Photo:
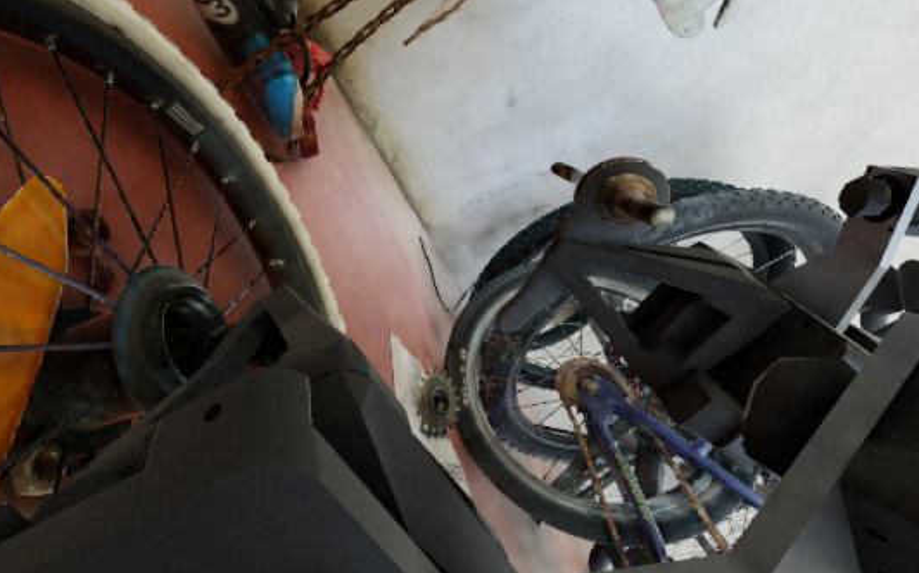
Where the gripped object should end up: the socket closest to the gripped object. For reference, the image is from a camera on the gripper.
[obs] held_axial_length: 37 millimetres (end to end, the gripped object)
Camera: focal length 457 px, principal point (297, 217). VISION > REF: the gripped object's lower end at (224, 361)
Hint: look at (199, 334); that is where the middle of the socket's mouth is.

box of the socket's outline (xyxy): [164, 288, 229, 385]
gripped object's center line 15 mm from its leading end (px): (255, 353)
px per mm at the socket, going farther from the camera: 1.8
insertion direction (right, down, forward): [-0.85, 0.38, 0.37]
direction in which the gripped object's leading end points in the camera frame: [-0.79, 0.34, 0.52]
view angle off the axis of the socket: 52°
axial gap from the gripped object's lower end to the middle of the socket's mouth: 4 mm
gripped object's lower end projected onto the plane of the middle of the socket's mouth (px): (215, 364)
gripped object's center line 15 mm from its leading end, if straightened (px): (258, 350)
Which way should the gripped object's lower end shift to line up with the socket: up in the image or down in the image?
up
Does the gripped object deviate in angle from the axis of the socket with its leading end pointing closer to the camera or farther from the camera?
farther
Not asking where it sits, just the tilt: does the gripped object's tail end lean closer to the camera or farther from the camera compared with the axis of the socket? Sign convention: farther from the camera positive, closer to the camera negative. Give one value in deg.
-9
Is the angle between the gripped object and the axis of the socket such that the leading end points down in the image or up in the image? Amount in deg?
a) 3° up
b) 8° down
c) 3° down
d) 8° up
a
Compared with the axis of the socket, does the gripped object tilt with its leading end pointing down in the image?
no
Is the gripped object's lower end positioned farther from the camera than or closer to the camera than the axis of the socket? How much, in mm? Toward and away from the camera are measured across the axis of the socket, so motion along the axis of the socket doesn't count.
4 mm farther
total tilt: 10°
